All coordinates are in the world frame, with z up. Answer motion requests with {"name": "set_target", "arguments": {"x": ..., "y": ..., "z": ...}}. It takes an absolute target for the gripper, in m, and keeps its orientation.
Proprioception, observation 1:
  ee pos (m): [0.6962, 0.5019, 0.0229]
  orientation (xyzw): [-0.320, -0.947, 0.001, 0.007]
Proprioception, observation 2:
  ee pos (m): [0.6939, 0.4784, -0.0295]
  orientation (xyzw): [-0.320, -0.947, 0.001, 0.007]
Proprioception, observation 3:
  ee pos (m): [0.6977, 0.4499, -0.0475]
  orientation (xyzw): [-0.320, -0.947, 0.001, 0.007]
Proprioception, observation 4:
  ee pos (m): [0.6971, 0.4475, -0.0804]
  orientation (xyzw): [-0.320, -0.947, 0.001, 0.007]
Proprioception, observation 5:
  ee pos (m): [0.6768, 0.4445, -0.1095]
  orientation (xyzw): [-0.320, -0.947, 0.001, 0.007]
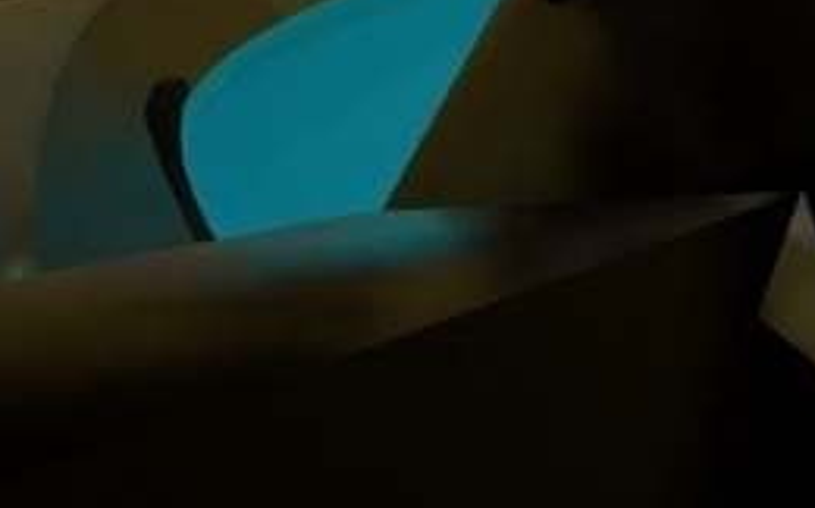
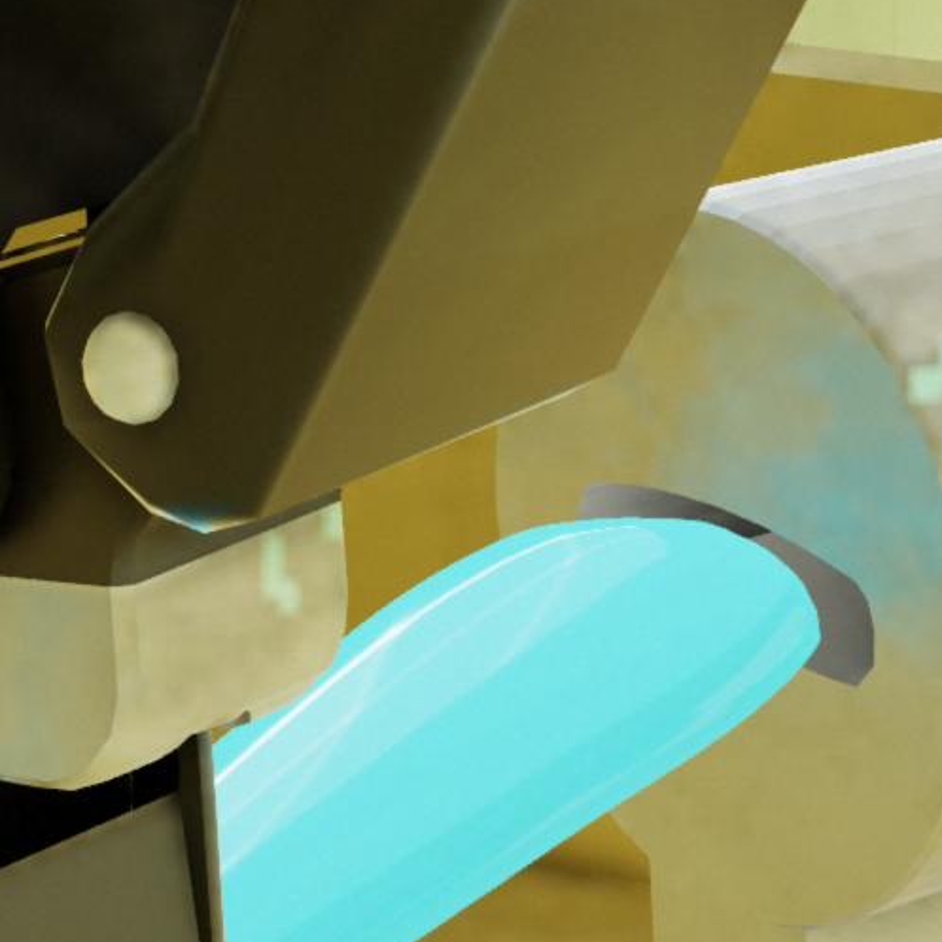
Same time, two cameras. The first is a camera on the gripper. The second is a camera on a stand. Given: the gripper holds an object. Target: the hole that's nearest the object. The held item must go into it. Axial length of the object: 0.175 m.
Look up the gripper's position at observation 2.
[0.6939, 0.4784, -0.0295]

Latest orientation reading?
[-0.320, -0.947, 0.001, 0.007]
